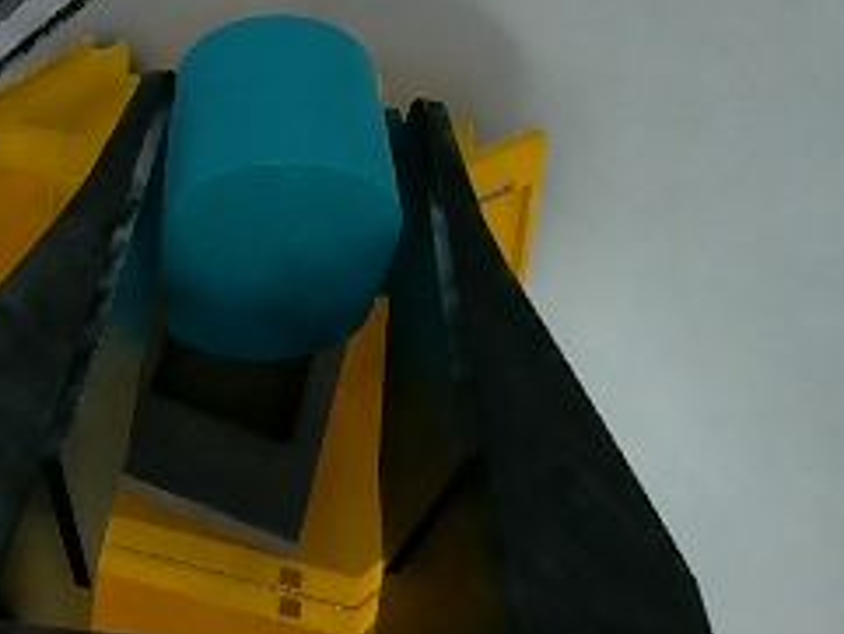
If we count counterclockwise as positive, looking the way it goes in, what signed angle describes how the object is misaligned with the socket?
19.5°
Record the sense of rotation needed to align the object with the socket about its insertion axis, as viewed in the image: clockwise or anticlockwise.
clockwise
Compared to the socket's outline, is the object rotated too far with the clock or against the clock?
against
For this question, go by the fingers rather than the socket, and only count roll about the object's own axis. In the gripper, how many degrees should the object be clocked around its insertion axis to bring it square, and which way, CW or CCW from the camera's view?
6.1° CW
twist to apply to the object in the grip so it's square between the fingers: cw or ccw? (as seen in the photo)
cw
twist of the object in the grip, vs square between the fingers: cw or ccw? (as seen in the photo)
ccw
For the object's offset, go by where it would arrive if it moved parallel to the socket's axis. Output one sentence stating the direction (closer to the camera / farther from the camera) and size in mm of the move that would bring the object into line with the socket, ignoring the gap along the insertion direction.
Move it 10.3 mm farther from the camera.
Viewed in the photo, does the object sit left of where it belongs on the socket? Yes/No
No
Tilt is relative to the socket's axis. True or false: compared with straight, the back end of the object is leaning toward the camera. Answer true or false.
false
